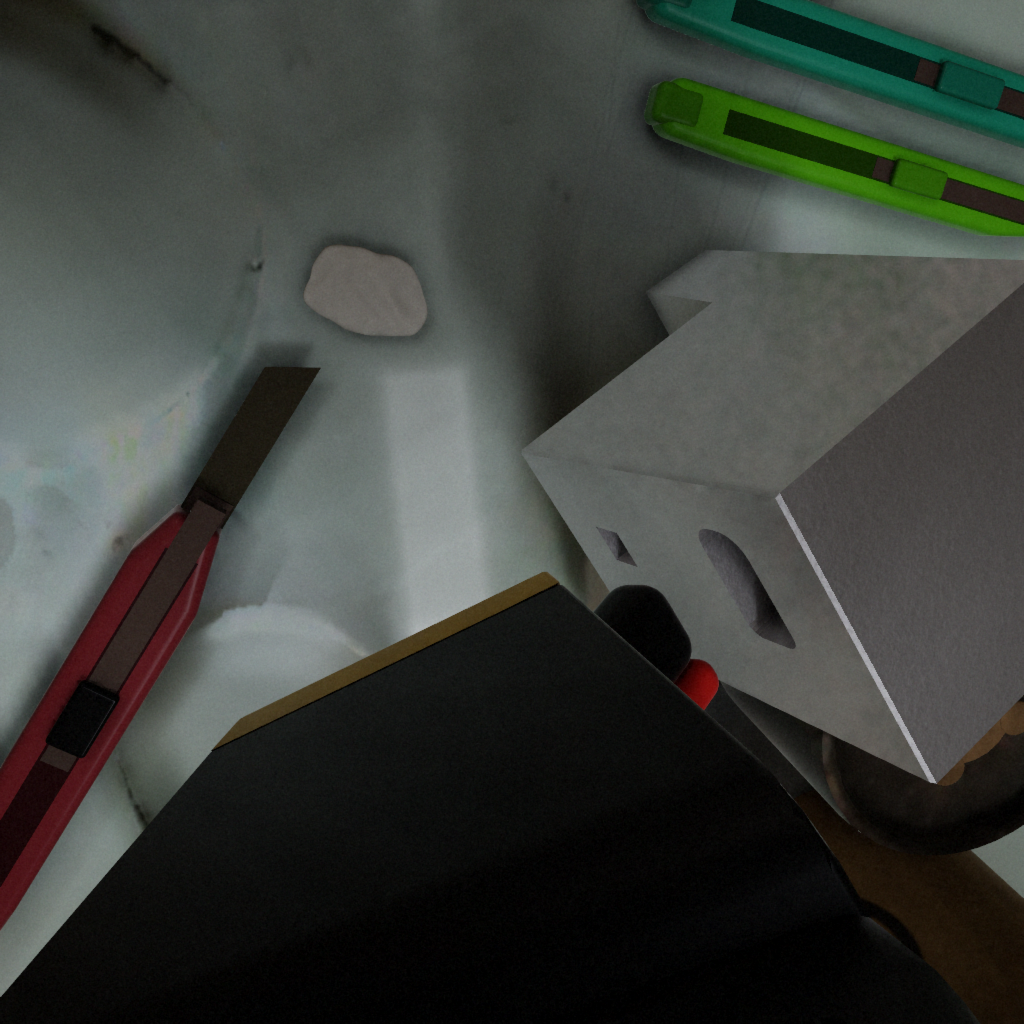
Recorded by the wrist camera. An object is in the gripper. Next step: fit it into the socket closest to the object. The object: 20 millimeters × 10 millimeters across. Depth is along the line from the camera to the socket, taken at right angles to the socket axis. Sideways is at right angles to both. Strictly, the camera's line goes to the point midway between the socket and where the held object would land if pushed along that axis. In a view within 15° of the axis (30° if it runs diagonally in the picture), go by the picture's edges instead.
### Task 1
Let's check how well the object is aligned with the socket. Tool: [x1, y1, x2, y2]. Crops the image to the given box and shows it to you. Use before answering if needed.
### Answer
[570, 420, 860, 710]
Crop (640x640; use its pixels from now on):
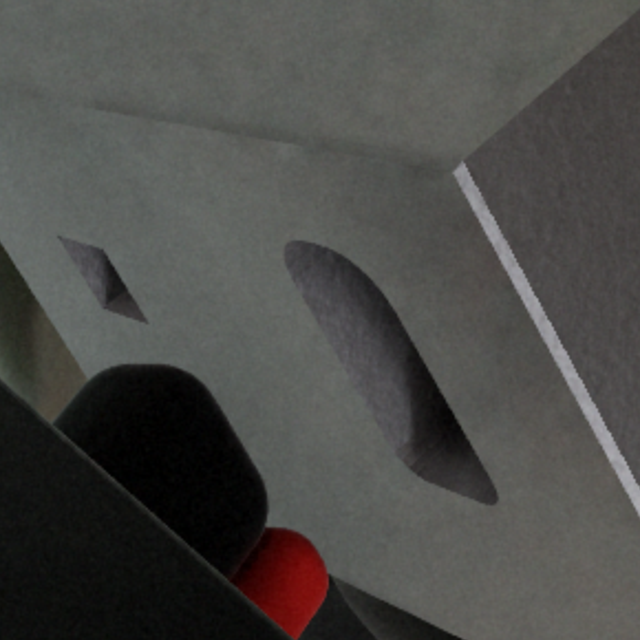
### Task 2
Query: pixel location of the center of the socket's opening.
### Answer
x=386, y=371
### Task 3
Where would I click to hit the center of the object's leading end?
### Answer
x=225, y=463
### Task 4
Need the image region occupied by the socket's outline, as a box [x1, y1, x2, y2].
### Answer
[284, 240, 497, 505]
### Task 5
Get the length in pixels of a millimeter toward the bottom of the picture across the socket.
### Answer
16.3
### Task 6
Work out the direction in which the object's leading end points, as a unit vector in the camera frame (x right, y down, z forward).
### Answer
[0.60, -0.61, 0.52]
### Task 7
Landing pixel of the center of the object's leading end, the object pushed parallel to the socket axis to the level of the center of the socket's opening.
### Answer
x=359, y=346
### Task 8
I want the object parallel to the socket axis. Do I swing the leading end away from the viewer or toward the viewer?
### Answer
Toward
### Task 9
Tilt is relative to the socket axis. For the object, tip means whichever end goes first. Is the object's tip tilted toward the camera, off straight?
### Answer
No.
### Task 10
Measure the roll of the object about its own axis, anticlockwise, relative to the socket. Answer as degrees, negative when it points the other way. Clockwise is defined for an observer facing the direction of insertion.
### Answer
-1
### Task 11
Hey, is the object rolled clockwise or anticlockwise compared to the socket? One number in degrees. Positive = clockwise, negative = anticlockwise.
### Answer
1
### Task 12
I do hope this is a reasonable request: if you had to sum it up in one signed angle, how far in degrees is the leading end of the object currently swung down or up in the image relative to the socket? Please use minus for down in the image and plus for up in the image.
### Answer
+10°
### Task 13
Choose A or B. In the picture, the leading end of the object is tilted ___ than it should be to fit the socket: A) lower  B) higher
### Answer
B
